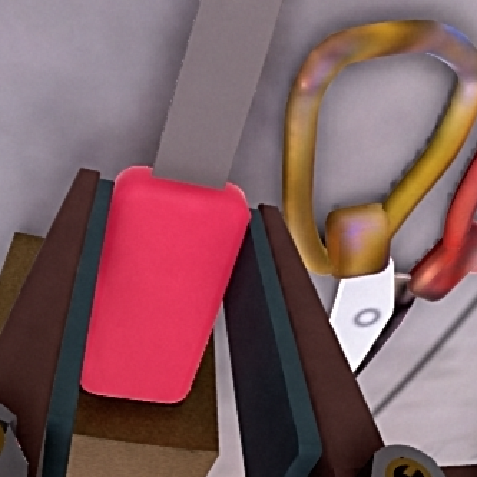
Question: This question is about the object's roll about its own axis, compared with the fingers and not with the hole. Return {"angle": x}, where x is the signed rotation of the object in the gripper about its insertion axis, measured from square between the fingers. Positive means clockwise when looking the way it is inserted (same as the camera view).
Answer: {"angle": -3}
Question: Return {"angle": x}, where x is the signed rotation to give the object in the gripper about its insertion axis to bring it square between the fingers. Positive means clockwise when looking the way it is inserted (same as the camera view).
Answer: {"angle": 3}
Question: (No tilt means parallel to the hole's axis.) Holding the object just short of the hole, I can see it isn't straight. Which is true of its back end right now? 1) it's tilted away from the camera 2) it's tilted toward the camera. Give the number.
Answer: 1
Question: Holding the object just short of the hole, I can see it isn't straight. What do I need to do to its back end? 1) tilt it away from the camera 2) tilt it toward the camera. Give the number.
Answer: 2
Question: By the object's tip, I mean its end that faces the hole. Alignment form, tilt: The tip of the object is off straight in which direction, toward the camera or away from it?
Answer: The tip is off straight by 9° toward the camera.
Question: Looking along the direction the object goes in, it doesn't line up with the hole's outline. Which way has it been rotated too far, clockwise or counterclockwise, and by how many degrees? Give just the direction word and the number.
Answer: counterclockwise 3
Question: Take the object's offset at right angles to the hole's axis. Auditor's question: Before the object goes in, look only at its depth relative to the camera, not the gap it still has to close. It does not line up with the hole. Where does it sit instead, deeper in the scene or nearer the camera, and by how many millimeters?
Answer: Nearer the camera, 6.5 mm
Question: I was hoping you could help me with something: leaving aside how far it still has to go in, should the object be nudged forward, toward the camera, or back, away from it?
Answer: back
